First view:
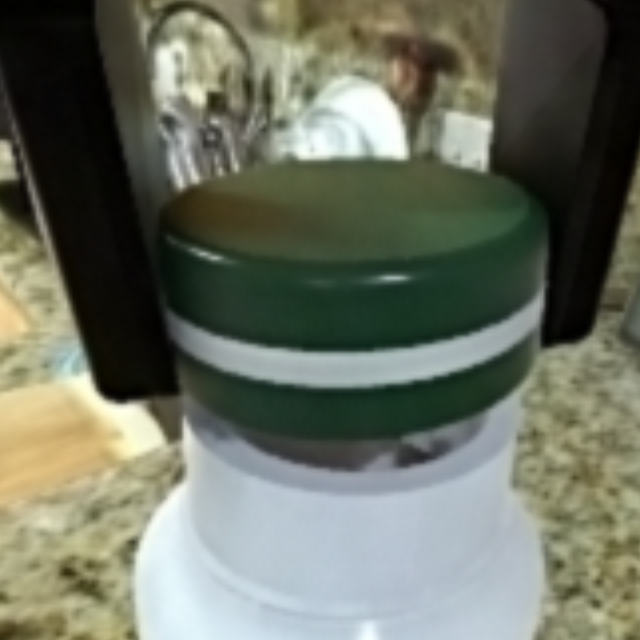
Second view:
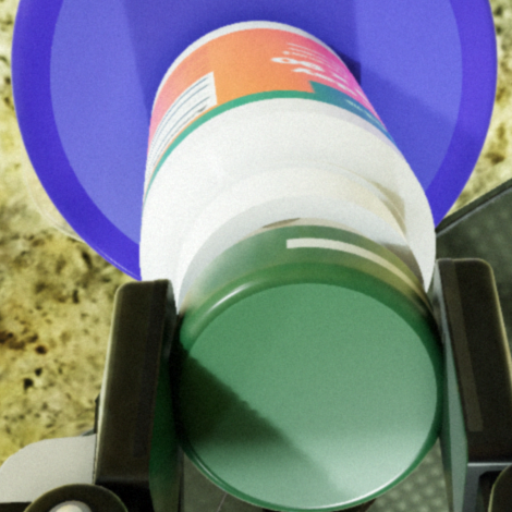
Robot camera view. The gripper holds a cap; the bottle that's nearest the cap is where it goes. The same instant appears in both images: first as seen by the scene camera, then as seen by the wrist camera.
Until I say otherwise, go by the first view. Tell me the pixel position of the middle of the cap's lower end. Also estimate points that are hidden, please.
[360, 334]
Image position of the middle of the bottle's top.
[357, 386]
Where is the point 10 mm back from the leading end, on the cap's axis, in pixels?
[357, 246]
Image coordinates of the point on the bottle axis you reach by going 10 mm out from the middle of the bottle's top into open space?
[362, 307]
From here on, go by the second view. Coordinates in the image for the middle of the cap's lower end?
[305, 349]
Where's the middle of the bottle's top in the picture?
[302, 315]
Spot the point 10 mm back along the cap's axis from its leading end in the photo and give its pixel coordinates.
[307, 382]
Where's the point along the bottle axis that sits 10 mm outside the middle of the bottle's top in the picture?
[310, 345]
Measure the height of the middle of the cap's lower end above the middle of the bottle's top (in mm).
8
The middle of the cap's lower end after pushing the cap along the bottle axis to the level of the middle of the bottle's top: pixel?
[300, 326]
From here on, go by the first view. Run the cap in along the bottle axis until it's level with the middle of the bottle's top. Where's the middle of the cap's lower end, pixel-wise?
[357, 395]
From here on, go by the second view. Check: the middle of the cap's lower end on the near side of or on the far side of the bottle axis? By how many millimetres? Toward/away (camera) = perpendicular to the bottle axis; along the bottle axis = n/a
2 mm to the far side
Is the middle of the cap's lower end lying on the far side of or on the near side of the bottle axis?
far side
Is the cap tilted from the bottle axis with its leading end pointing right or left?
right
